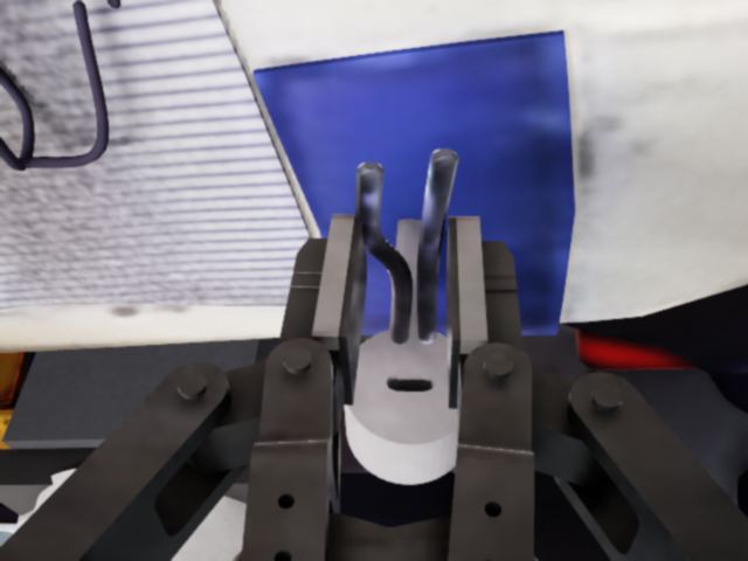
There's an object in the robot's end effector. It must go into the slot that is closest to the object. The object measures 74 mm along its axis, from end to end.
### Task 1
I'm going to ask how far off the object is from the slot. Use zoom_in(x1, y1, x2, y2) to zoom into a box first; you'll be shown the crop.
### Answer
zoom_in(310, 210, 530, 430)
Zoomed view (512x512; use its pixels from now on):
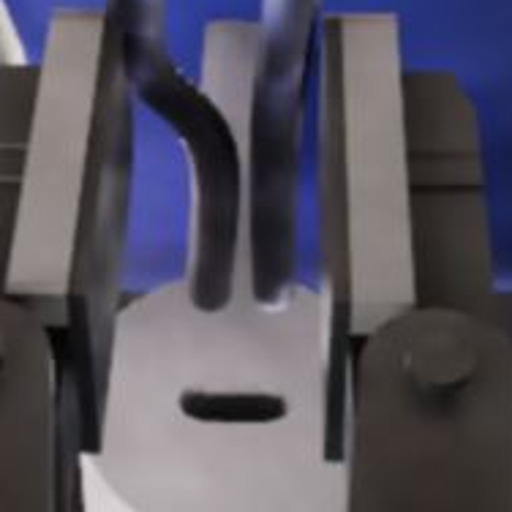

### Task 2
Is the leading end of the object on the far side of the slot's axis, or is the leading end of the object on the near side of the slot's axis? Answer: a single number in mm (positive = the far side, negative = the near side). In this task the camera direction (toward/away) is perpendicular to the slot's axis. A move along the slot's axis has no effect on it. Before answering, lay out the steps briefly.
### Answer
Leading end at (241, 303), slot at (234, 402)
Gap along the axis ≈ 8.4 mm
Pushed straight in, it lands at (238, 340)
Its miss has a component of 62.0 px to the far side
Scale that way ≈ 7.34 px/mm
Offset = 62.0 / 7.34 = 8.4 mm
Answer: 8.4

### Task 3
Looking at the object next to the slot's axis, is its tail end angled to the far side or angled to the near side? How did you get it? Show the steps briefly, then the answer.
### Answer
Leading end at (241, 303)
50 mm back along its center line: (256, 40)
If it were straight, that would be at (257, 22)
The difference has a component of 17.2 px to the near side
At about 8.08 px/mm, that's 17.2 / 8.08 = 2.1 mm
Its tail end leans asin(2.1 / 50) = 2° that way, so its leading end points to the far side
Answer: Near side

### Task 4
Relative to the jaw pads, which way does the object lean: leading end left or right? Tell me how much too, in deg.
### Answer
Left, 2°

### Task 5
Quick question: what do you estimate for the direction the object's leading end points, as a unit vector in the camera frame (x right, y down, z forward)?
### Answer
[0.01, 0.56, 0.83]

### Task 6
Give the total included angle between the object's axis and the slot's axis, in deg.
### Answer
2°

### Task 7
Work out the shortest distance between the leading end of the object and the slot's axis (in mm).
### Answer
8.4 mm
